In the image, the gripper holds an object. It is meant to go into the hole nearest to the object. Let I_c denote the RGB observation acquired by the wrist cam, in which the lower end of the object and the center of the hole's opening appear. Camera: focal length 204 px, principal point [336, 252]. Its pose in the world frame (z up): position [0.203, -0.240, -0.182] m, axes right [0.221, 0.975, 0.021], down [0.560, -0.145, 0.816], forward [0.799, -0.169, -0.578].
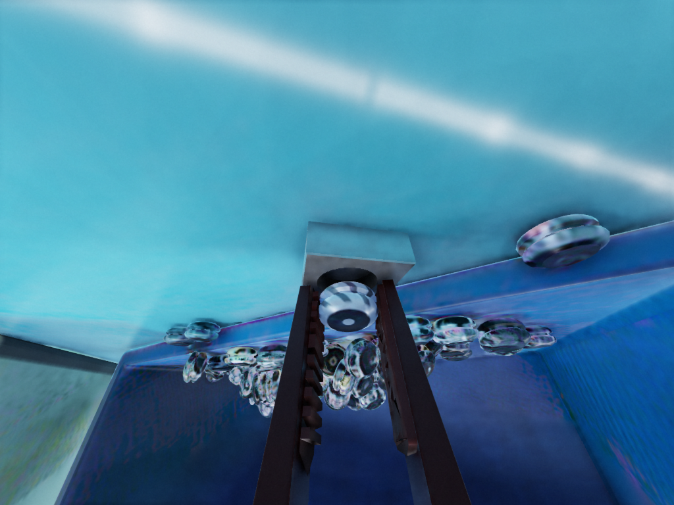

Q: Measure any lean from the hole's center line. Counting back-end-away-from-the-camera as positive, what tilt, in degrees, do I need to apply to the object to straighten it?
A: 13 degrees

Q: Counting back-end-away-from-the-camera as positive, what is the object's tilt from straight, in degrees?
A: -13 degrees

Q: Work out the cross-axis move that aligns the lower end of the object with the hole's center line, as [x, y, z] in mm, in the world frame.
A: [-5.6, 1.2, 0.0]

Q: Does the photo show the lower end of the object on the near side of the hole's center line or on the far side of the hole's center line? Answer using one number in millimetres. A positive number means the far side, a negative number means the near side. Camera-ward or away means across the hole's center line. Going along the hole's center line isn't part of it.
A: 5.7

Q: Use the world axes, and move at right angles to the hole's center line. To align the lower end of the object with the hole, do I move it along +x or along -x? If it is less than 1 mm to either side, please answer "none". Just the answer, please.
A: -x
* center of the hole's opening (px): [347, 283]
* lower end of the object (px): [347, 294]
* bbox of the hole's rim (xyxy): [316, 267, 377, 295]
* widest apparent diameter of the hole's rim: 61 px
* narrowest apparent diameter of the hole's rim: 28 px
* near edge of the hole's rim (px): [346, 267]
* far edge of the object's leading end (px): [347, 308]
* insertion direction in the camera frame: [-0.02, -0.82, 0.58]
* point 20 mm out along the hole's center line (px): [350, 337]
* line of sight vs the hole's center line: 63 deg
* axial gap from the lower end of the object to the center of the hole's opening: 2.3 mm
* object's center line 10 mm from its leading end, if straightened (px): [348, 319]
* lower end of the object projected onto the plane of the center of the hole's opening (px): [346, 289]
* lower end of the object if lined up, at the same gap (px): [347, 288]
